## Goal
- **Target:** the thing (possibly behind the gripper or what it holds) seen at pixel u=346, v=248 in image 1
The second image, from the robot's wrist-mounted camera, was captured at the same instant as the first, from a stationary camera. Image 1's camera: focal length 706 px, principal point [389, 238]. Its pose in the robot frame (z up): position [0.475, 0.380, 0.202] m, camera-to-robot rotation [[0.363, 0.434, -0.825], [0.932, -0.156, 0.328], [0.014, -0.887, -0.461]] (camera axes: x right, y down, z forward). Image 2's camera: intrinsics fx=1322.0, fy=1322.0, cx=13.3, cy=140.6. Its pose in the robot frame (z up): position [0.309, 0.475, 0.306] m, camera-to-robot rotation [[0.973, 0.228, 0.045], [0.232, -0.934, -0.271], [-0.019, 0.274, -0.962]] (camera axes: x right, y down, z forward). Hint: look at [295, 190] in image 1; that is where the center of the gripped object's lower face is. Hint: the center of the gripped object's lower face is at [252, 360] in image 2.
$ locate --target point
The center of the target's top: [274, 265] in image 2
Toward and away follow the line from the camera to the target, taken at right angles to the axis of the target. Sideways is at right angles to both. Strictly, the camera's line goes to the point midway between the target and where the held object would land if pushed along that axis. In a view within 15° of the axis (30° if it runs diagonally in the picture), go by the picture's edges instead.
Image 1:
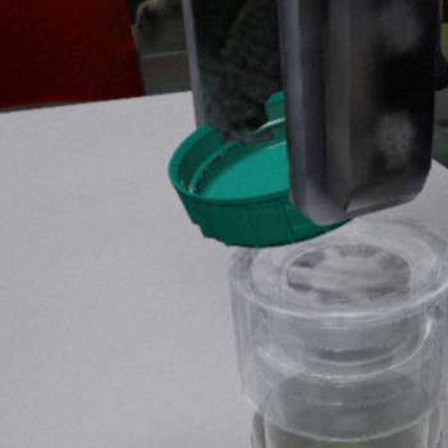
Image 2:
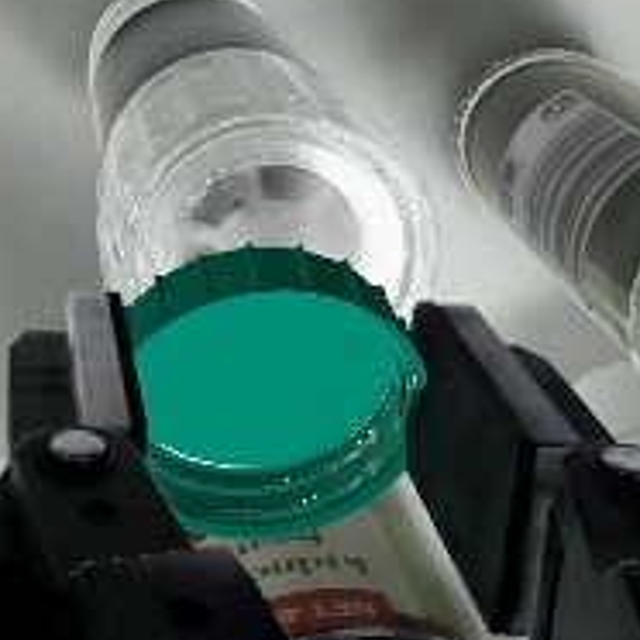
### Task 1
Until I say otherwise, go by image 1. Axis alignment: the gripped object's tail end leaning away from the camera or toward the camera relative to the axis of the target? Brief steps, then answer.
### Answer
If it were straight, the gripped object would be seen about 67° from end-on
It's seen about 60° from end-on
Its tail end leans 67 - 60 = 7° toward the camera, so its leading end points away from the camera
=> Toward
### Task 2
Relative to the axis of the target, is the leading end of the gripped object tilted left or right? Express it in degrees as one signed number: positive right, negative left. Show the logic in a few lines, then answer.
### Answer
Leading end at [295, 190]
10 mm back along its center line: [280, 144]
If it were straight, that would be at [293, 140]
The difference has a component of 12.6 px left
At about 5.52 px/mm, that's 12.6 / 5.52 = 2.3 mm
Its tail end leans asin(2.3 / 10) = 13° that way, so its leading end points right
=> 13
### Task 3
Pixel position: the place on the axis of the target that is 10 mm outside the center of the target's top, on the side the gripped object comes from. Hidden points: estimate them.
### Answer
[345, 203]
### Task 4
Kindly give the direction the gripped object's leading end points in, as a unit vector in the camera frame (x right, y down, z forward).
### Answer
[0.20, 0.79, 0.58]
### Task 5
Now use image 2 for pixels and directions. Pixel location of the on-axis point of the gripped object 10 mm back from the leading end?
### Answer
[263, 413]
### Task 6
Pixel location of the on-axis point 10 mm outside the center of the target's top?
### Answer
[287, 292]
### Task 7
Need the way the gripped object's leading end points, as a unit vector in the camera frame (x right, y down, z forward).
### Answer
[0.02, -0.52, 0.86]
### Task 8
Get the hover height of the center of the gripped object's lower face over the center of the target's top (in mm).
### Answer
13.0 mm
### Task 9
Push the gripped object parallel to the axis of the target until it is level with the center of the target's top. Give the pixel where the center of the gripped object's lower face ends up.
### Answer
[237, 319]
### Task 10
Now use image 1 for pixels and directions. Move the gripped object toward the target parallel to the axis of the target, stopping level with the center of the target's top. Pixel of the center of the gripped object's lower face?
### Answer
[299, 250]
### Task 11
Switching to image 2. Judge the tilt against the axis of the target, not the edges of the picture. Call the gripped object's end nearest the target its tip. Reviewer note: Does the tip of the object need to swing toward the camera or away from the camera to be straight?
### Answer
The tip needs to swing 14° away from the camera.
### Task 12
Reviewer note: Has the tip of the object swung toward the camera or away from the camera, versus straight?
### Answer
The tip has swung 14° toward the camera.
